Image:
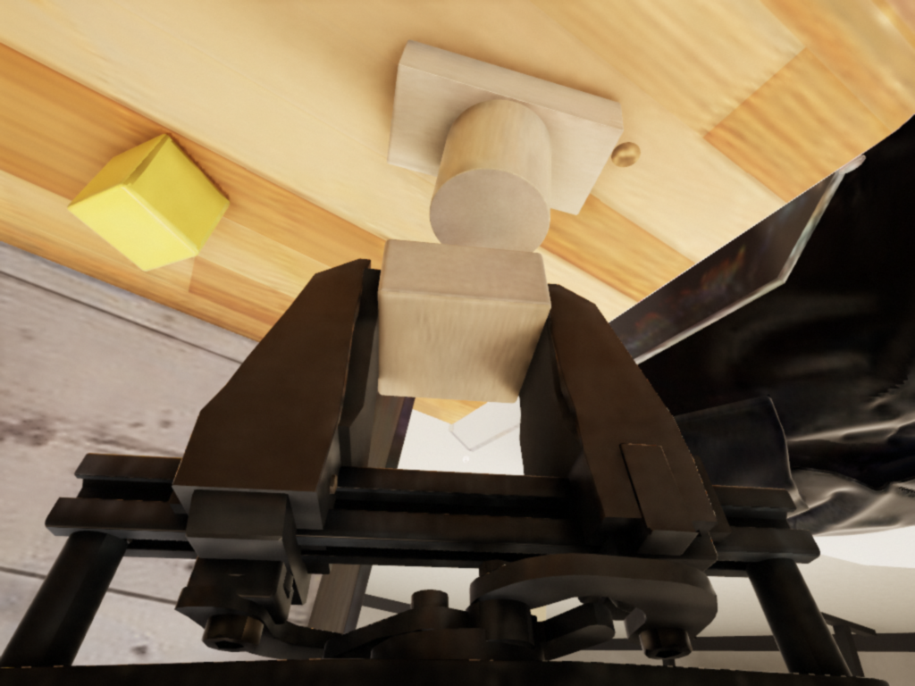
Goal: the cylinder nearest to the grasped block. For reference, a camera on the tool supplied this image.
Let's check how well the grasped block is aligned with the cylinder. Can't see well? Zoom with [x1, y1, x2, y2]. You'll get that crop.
[310, 170, 600, 460]
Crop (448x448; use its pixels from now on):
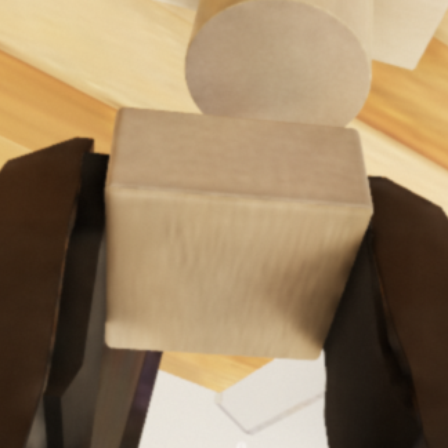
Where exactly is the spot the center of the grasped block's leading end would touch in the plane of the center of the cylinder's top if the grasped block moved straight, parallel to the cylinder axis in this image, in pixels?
(247, 77)
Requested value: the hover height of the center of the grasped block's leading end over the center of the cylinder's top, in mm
26.8 mm
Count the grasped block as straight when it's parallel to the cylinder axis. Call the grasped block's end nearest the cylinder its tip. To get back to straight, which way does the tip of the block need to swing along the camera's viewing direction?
Toward the camera
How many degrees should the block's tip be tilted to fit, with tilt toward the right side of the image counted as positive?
7°
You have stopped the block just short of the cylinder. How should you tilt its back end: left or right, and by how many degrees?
Left, 7°
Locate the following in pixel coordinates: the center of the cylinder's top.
(276, 80)
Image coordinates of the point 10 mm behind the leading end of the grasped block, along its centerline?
(226, 259)
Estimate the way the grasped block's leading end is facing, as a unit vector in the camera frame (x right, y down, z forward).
[-0.01, -0.75, 0.66]
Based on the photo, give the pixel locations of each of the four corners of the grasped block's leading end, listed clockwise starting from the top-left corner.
(116, 102), (361, 125), (311, 285), (114, 270)
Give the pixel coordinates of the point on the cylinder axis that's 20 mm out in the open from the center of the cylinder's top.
(263, 172)
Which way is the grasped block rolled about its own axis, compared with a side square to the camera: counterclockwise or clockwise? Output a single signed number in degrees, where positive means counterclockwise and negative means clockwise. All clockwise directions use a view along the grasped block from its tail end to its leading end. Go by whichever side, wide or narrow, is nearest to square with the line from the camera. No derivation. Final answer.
-7
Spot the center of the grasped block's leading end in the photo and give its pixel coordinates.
(225, 205)
